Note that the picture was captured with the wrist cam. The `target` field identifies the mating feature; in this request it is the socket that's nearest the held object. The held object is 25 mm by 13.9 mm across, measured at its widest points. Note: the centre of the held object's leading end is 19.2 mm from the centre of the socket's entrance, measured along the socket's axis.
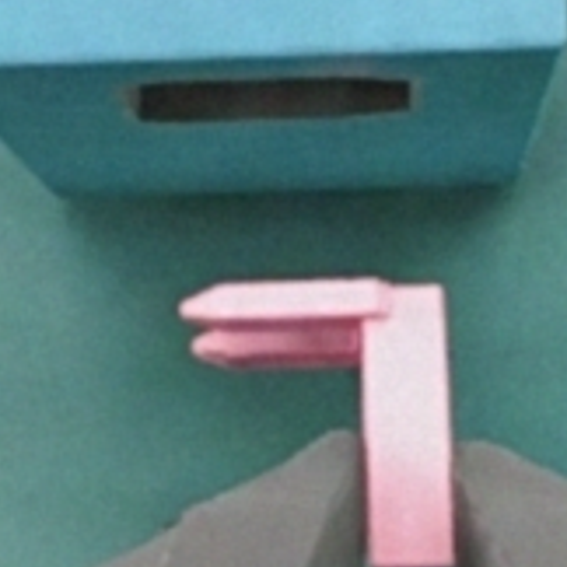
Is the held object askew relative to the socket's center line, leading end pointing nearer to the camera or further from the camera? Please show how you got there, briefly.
If it were straight, the held object would be seen about 83° from end-on
It's seen about 67° from end-on
Its rear end leans 83 - 67 = 16° nearer to the camera, so its leading end points further from the camera
Answer: Further

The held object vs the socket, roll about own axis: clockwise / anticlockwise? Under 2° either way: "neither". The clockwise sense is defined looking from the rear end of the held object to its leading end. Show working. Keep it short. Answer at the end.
Across its leading end, its midline runs from [188, 314] to [440, 305]
Matched to the socket, that would run from [189, 315] to [440, 305]
So it's rolled about 0°
Answer: neither

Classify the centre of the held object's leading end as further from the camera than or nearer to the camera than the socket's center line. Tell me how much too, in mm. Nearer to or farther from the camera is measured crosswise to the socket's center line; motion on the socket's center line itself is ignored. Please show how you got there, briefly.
Leading end at [314, 310], socket at [269, 100]
Gap along the axis ≈ 19.2 mm
Pushed straight in, it lands at [310, 122]
Its miss has a component of 23.0 px further from the camera
Scale that way ≈ 2.47 px/mm
Offset = 23.0 / 2.47 = 9.3 mm
Answer: Further, 9.3 mm

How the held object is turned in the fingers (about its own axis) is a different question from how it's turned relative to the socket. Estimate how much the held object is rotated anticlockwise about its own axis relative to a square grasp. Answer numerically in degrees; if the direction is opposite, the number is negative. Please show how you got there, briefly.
Across its leading end, its midline runs from [188, 314] to [440, 305]
Square in the fingers, that would run from [189, 315] to [440, 305]
So it's rolled about 0°
Answer: 0

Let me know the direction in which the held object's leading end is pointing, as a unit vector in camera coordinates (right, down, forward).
[-0.04, -0.89, 0.45]

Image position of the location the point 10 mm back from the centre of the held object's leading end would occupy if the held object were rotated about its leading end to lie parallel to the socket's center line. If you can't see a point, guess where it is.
[317, 411]

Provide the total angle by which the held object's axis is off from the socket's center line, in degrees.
16°
